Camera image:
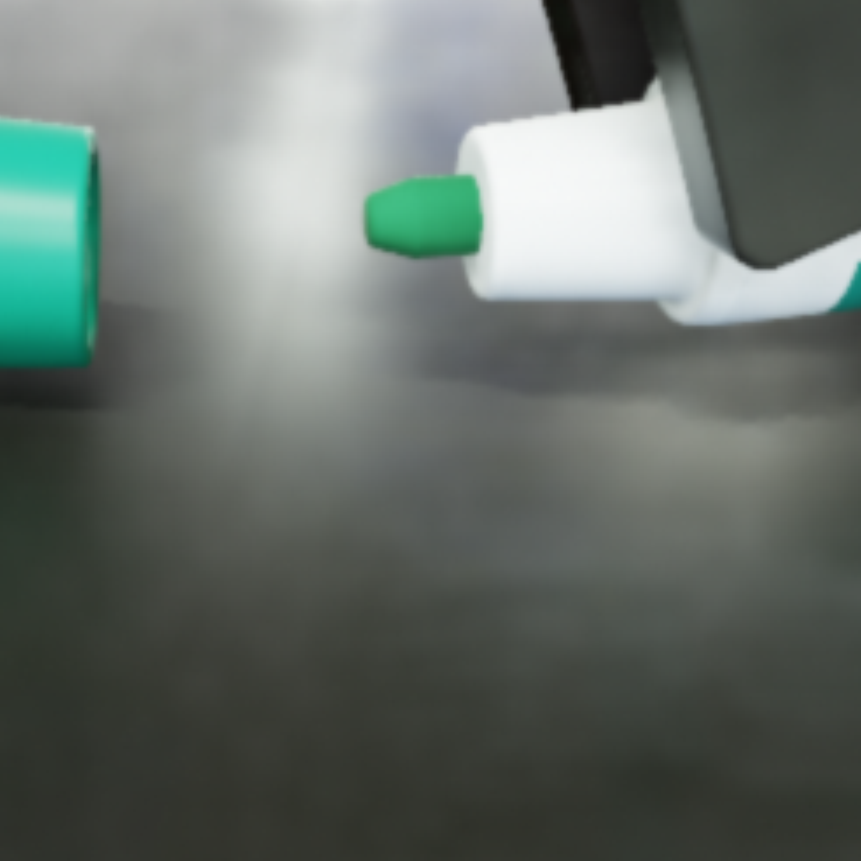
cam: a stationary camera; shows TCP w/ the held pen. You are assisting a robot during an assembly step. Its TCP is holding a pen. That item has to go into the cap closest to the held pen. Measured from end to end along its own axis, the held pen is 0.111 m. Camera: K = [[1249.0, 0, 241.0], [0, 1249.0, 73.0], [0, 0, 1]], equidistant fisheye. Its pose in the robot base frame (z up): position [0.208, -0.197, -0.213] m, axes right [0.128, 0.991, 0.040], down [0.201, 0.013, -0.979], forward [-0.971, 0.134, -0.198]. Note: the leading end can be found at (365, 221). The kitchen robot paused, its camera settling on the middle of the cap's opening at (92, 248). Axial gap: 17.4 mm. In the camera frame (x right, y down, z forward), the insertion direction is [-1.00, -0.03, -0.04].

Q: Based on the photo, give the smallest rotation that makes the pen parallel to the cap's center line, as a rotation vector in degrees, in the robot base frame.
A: [-4, 0, -2]
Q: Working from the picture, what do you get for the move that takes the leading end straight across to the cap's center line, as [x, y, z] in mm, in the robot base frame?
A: [-3.2, 0.3, -3.4]
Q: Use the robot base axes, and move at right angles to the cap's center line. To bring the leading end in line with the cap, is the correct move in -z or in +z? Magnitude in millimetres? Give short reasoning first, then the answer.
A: Move down in the image ≈ 2.2 mm, along [0.32, -0.03, -0.95]
Move away from the camera ≈ 4.1 mm, along [-0.94, 0.09, -0.32]
z: 2.2 × -0.95 + 4.1 × -0.32 = -3.4 mm
So: 3.4 mm -z
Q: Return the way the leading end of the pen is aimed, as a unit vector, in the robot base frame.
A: [-0.07, -0.99, -0.08]
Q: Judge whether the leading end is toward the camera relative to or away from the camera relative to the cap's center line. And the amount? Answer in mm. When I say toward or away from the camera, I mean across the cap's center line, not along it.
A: Hard to tell from this view: somewhere between 7.0 mm toward and 6.0 mm away. A closer look or another angle would help.
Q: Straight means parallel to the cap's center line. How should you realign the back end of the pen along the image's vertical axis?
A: Tilt it down
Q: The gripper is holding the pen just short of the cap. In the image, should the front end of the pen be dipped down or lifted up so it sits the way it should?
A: up
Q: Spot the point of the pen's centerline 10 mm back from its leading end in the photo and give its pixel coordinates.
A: (517, 210)
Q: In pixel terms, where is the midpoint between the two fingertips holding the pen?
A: (794, 180)
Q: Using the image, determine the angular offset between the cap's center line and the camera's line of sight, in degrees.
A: 86
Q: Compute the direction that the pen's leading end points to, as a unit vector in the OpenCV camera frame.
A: [-1.00, 0.05, -0.05]
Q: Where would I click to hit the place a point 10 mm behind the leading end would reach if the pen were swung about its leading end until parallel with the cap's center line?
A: (518, 223)
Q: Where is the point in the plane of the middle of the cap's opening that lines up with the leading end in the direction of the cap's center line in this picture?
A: (88, 213)
